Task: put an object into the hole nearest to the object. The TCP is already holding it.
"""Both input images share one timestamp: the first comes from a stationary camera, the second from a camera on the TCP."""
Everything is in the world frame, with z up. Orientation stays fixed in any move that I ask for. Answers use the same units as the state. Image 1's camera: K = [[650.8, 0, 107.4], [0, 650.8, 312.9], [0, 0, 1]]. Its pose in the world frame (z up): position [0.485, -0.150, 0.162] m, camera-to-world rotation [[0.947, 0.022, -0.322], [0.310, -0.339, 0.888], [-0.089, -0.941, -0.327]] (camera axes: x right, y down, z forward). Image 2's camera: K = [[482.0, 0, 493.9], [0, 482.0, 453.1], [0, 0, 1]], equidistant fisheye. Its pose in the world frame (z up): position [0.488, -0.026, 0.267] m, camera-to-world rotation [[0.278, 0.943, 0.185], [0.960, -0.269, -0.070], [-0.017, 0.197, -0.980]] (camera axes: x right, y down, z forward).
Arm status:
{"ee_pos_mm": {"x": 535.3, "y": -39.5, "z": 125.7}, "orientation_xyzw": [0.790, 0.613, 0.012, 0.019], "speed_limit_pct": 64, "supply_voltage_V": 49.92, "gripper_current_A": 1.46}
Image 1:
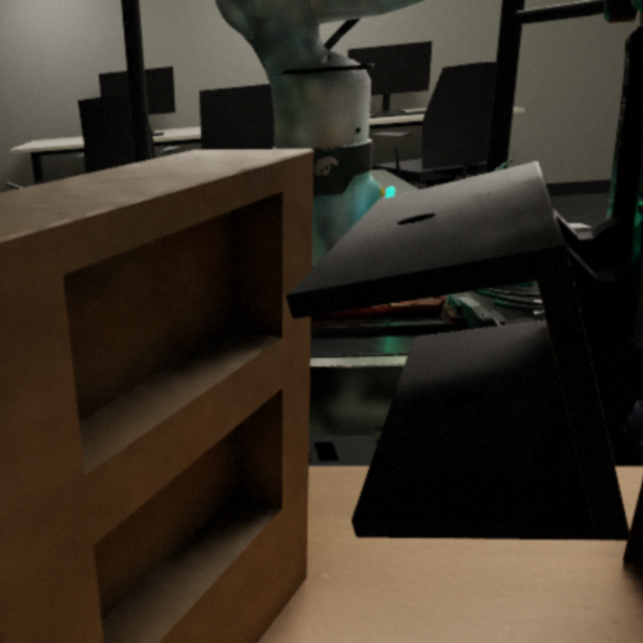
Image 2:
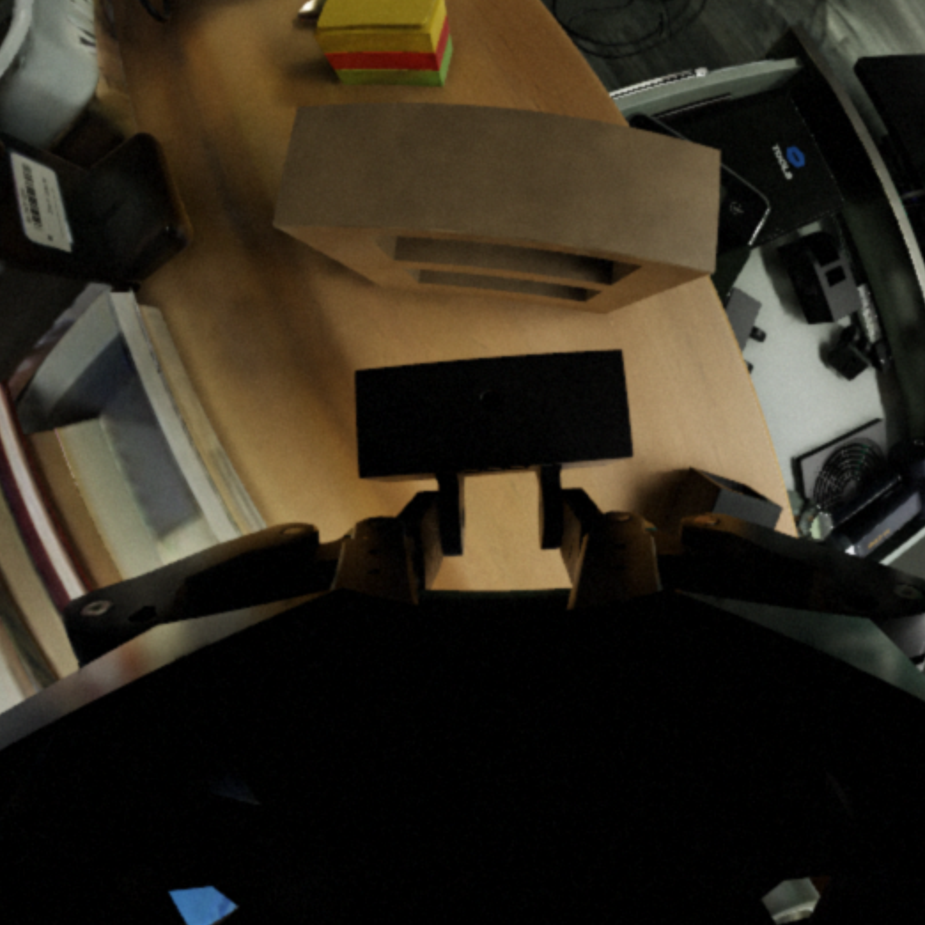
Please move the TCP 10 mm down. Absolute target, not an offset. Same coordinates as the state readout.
{"x": 535.3, "y": -39.5, "z": 115.7}
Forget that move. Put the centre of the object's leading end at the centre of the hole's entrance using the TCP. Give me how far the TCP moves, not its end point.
{"x": -34.1, "y": 14.4, "z": -2.8}
